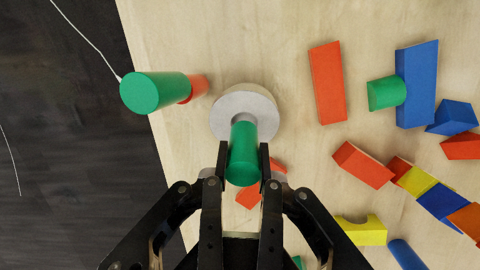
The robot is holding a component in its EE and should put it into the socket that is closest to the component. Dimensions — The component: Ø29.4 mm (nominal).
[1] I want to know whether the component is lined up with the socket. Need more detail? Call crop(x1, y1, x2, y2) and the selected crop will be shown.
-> crop(180, 80, 320, 220)
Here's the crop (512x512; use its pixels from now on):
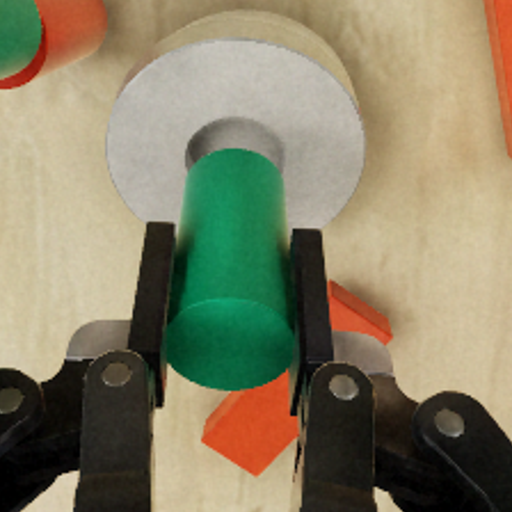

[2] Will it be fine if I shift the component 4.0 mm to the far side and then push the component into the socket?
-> No. Tilt the component's back end 2.1° to the far side, pivoting on its leading end. Then make that move, and guide it straight in.
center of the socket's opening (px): (235, 160)
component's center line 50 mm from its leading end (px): (230, 316)
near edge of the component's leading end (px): (235, 147)
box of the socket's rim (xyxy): [184, 117, 285, 200]
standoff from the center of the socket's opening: 21.2 mm
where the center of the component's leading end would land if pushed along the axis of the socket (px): (235, 150)
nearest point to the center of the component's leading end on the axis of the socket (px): (234, 201)
